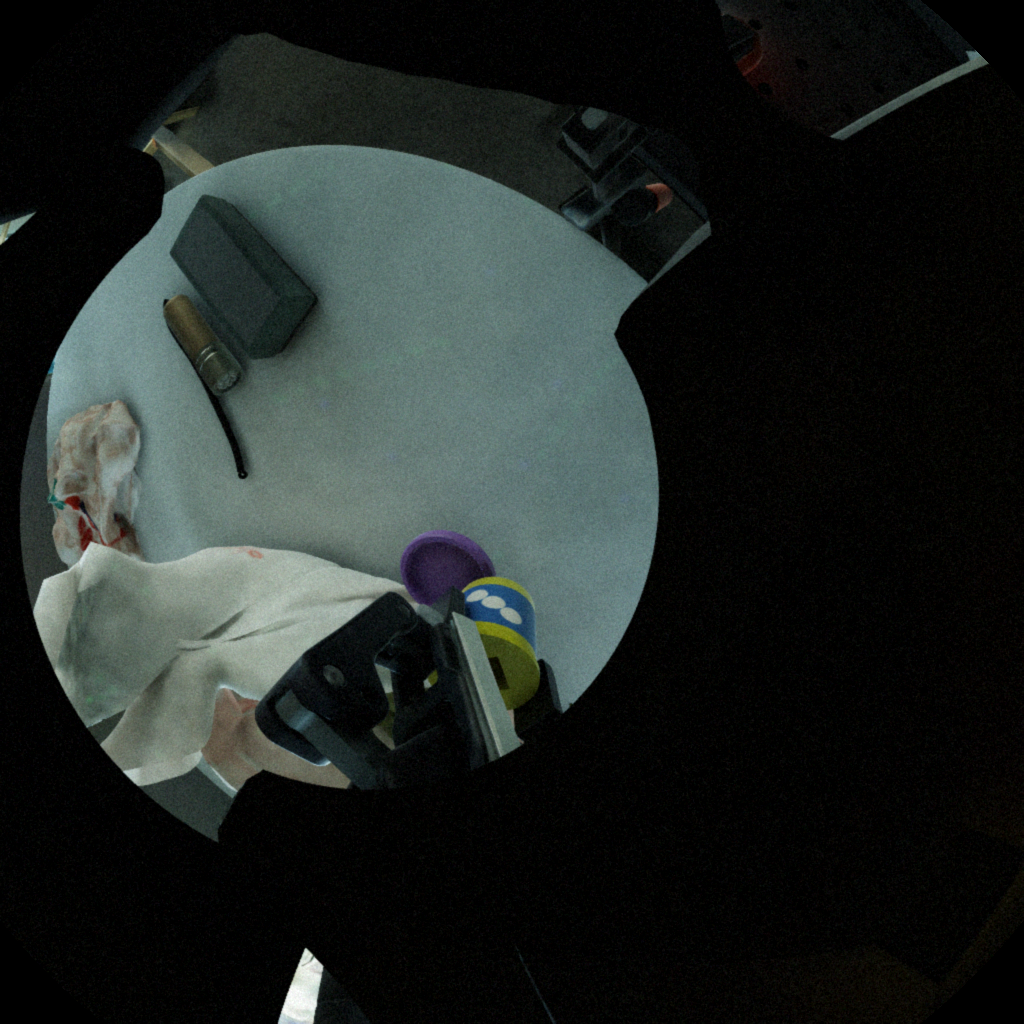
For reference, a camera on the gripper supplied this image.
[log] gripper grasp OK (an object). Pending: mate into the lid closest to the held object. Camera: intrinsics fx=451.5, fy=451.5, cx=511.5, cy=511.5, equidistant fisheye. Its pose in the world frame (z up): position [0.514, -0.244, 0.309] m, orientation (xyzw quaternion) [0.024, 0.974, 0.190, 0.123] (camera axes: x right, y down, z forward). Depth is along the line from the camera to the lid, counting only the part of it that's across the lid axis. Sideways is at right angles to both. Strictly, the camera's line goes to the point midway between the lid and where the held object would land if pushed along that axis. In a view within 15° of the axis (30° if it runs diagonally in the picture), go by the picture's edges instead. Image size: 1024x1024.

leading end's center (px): [496, 607]
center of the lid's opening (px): [444, 579]
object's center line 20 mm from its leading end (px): [491, 632]
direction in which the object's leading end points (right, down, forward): [0.09, -0.41, 0.91]
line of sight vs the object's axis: 37.3°
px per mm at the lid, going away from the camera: 1.5
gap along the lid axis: 4.9 mm
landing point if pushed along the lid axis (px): [499, 601]
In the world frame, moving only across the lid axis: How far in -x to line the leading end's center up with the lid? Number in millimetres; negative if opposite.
-27.4
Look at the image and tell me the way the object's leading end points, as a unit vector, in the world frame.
[0.14, -0.05, -0.99]
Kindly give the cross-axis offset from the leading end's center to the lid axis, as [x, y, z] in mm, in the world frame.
[27.4, -11.4, 0.0]
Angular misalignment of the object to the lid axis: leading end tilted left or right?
left
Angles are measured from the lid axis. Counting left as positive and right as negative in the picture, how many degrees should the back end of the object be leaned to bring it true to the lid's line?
8.2°
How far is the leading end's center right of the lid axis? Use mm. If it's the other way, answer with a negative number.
29.2
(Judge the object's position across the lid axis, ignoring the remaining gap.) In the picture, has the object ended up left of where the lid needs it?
No
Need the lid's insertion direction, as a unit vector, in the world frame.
[0.00, 0.00, -1.00]
